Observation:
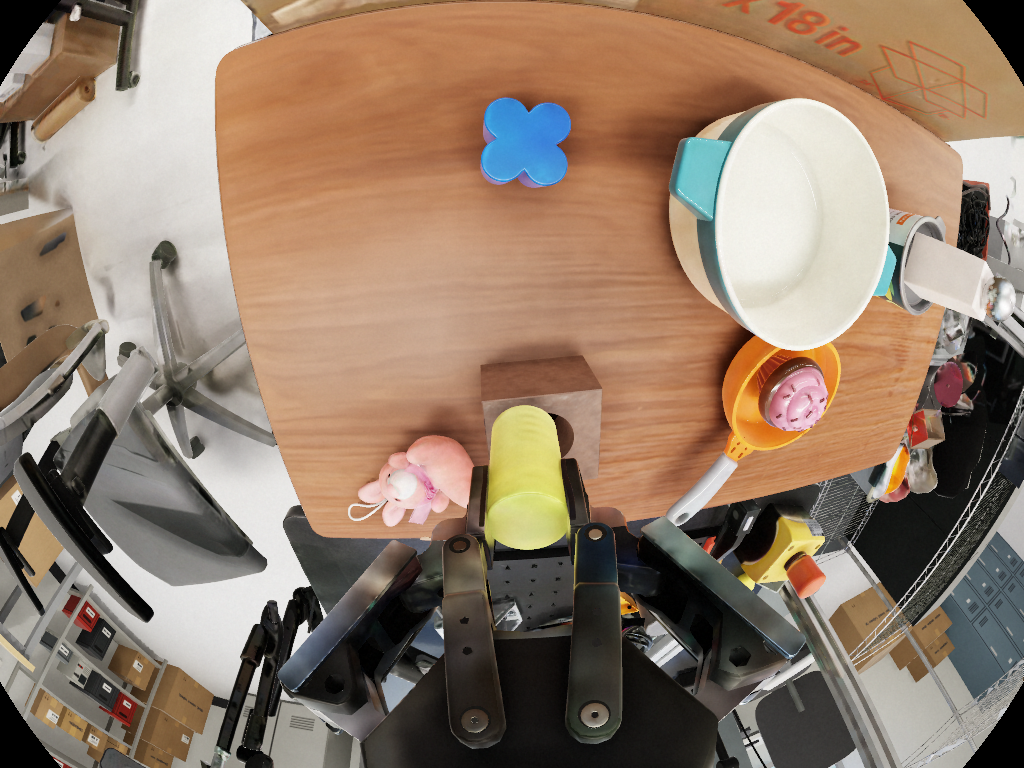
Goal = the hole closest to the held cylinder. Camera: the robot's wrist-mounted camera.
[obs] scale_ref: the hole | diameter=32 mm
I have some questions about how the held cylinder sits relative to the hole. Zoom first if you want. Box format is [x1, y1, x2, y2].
[450, 310, 710, 570]
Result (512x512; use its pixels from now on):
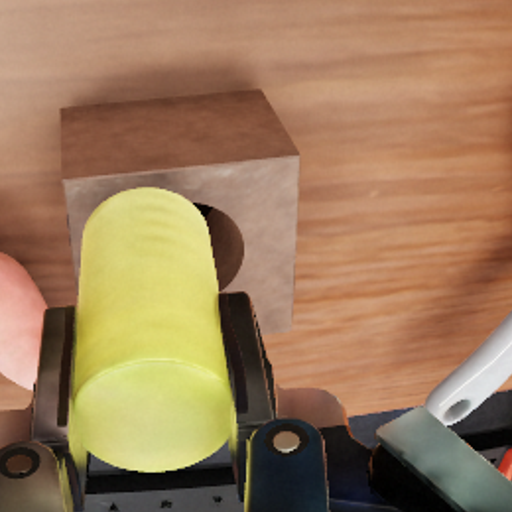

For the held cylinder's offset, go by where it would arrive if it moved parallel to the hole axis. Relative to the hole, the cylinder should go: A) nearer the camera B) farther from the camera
B

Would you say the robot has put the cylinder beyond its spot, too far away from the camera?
No

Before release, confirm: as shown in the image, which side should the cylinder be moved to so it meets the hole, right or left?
Right

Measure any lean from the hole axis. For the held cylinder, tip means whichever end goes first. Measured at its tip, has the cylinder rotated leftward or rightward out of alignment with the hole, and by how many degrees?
Rightward, 4°

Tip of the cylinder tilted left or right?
Right
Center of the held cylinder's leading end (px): [145, 241]
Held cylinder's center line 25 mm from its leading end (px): [149, 307]
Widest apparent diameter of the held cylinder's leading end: 126 px
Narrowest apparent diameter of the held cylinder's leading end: 104 px
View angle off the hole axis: 36 degrees
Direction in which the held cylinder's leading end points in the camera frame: [0.00, -0.46, 0.89]
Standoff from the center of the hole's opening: 9.2 mm
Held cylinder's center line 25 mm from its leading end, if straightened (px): [158, 306]
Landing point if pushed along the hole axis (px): [141, 220]
